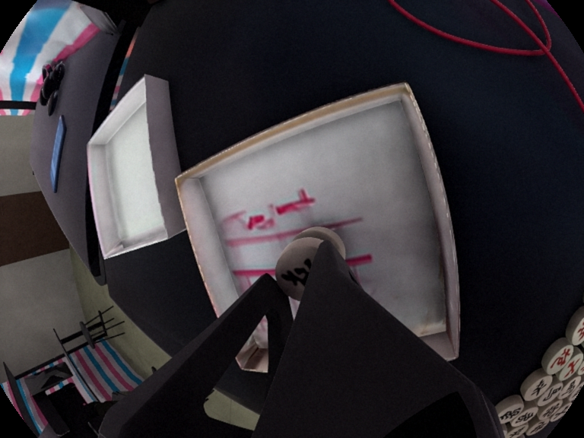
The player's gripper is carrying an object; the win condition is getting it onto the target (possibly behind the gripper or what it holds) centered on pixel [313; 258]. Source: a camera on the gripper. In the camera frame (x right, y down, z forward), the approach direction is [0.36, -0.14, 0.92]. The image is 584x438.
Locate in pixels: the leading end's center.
(309, 265)
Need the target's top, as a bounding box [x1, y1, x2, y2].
[287, 230, 342, 285]
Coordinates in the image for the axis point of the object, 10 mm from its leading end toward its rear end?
(307, 276)
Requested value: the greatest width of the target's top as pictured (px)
57
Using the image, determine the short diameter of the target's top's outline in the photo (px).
52
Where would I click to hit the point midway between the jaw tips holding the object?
(302, 269)
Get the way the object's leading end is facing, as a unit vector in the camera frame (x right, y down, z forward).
[0.18, -0.27, 0.95]
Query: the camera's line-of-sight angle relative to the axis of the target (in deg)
24
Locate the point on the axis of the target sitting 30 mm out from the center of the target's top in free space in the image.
(289, 285)
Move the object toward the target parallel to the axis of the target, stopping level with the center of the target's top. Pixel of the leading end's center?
(313, 261)
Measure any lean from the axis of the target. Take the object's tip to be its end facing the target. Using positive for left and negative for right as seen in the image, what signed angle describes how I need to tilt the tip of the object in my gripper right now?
-11°
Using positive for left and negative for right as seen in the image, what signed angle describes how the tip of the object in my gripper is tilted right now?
11°
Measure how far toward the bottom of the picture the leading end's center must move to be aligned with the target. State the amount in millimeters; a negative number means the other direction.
-1
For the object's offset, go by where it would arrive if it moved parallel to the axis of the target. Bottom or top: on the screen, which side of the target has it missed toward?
bottom
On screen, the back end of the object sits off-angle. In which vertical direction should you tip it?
Up
